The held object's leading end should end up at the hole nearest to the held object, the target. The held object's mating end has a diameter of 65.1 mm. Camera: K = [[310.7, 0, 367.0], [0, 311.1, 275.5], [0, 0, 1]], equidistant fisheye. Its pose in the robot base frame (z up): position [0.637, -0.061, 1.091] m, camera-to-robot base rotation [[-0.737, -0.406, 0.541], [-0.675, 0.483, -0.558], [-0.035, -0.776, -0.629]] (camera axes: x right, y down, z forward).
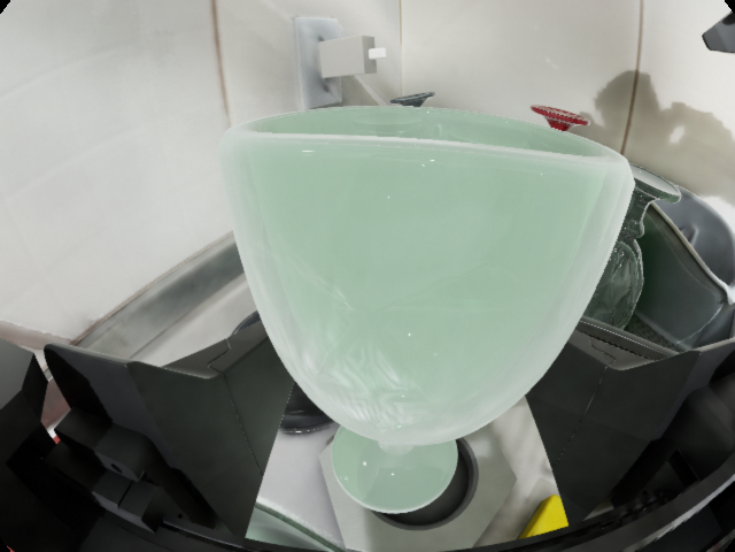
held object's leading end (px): (394, 455)
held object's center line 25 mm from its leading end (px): (397, 434)
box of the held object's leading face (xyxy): [331, 405, 455, 513]
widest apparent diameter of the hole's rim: 112 px
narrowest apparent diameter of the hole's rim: 102 px
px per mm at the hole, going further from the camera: 1.5
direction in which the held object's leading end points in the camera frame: [0.01, 0.83, 0.56]

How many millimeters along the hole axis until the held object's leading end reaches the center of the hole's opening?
Can't tell exactly from this far: roughly 24 to 45 mm. A closer look would help.
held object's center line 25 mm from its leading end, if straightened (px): (396, 438)
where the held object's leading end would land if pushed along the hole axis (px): (392, 470)

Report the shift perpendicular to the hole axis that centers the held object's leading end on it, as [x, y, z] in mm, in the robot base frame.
[-13.6, -8.8, 0.0]

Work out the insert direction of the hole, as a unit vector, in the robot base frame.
[0.00, 0.00, -1.00]

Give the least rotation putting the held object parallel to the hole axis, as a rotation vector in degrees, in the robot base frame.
[-5, -2, 0]

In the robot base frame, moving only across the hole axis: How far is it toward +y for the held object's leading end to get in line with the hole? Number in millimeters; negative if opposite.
-9

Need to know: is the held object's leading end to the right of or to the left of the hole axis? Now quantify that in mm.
16 mm left

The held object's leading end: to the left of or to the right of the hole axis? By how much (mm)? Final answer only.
16 mm left

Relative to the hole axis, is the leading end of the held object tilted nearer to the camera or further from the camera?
nearer

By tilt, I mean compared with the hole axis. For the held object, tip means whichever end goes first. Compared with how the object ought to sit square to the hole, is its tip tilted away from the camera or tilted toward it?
Toward it
